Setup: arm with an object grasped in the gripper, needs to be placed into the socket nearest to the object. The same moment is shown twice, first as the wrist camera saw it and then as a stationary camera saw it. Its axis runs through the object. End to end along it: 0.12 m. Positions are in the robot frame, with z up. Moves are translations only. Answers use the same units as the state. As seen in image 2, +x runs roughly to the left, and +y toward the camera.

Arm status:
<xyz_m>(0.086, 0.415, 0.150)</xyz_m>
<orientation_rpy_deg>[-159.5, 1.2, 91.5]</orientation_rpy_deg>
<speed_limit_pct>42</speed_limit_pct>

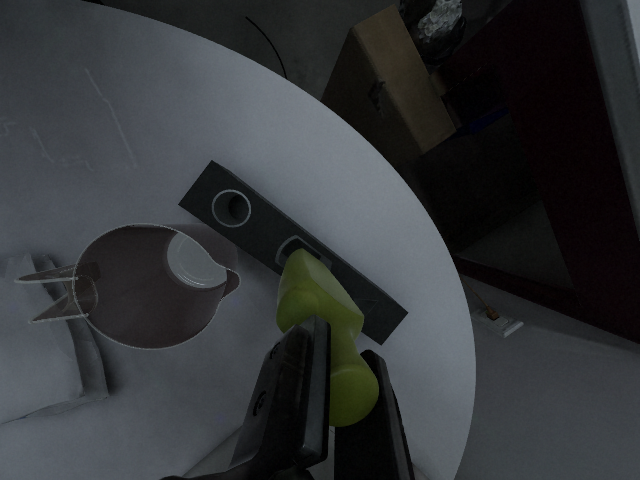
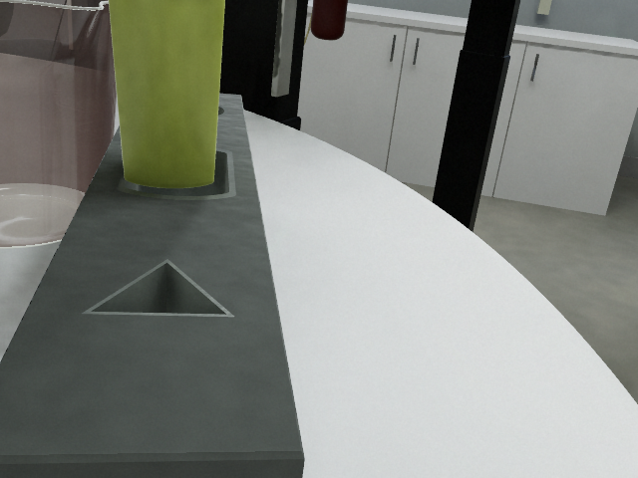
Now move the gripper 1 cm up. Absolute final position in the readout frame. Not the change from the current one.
(0.086, 0.415, 0.160)
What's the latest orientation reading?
[-159.5, 1.2, 91.5]
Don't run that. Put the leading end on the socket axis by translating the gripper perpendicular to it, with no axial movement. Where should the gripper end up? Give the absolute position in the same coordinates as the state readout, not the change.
(0.084, 0.412, 0.150)
